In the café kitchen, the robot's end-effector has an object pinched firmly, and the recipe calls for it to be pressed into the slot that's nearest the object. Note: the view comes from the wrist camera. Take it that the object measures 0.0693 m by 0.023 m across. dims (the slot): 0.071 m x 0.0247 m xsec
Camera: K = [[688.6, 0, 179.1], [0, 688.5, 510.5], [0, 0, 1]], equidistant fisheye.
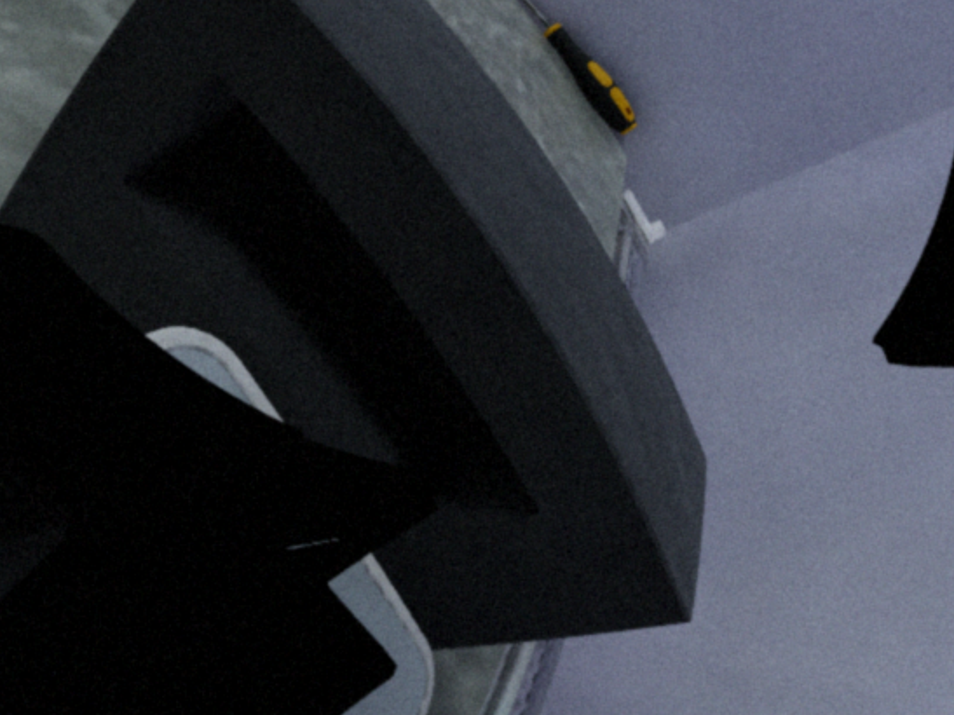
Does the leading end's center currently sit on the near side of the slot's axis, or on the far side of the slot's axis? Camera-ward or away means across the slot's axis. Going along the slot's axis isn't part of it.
far side

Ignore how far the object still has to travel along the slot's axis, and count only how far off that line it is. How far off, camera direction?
17.4 mm too far from the camera.

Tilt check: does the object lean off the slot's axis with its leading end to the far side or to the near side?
near side

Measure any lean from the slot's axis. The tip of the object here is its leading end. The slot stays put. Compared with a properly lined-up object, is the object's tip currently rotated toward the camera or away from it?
The tip is rotated 7° toward the camera.

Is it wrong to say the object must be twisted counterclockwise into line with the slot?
No

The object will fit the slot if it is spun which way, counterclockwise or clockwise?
counterclockwise

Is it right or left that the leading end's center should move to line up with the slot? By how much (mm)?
10.3 mm left

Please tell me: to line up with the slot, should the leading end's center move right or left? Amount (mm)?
10.3 mm left

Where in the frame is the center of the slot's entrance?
(332, 335)

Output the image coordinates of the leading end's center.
(289, 517)

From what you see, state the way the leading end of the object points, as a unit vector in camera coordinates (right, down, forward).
[0.58, -0.71, 0.40]

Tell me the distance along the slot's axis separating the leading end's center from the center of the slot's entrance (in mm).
15.4

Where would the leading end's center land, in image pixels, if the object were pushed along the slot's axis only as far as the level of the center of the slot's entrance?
(337, 450)
